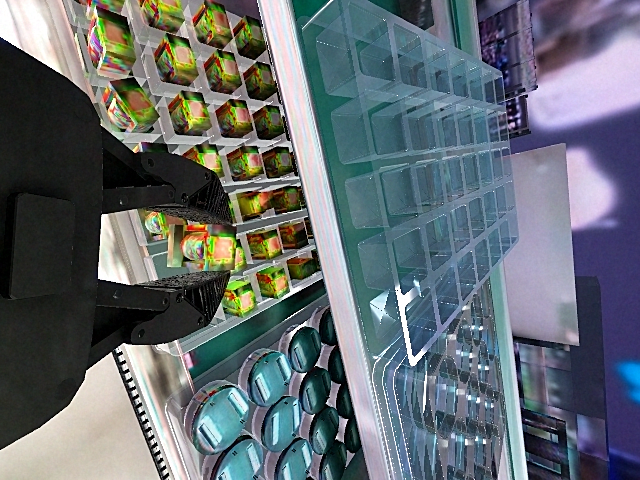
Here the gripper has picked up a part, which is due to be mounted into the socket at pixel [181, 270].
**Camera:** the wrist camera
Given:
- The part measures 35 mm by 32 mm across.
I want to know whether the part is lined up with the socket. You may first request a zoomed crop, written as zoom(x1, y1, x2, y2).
zoom(110, 170, 280, 340)
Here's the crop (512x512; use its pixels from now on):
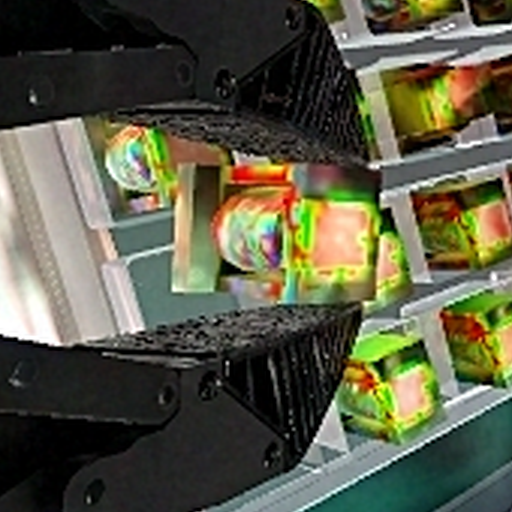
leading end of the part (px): [235, 228]
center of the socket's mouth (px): [214, 302]
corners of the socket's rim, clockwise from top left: [122, 258], [260, 223], [293, 340], [162, 389]
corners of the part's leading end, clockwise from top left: [177, 177], [290, 185], [286, 274], [172, 276]
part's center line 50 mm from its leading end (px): [337, 234]
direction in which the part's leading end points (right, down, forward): [-0.80, -0.02, 0.61]
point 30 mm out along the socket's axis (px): [254, 304]
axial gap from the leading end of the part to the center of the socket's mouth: 36.2 mm
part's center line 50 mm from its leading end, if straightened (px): [321, 218]

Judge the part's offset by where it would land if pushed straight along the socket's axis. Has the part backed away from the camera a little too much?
No

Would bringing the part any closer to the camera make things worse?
Yes

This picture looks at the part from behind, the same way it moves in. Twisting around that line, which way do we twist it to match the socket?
Counterclockwise.

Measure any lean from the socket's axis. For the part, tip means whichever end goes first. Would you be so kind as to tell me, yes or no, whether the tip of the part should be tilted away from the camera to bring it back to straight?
Yes

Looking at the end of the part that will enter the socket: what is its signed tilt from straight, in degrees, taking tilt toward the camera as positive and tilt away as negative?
5°

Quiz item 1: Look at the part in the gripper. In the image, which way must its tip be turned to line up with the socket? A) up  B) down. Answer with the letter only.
B

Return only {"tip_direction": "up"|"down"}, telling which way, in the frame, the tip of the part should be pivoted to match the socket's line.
{"tip_direction": "down"}
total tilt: 6°
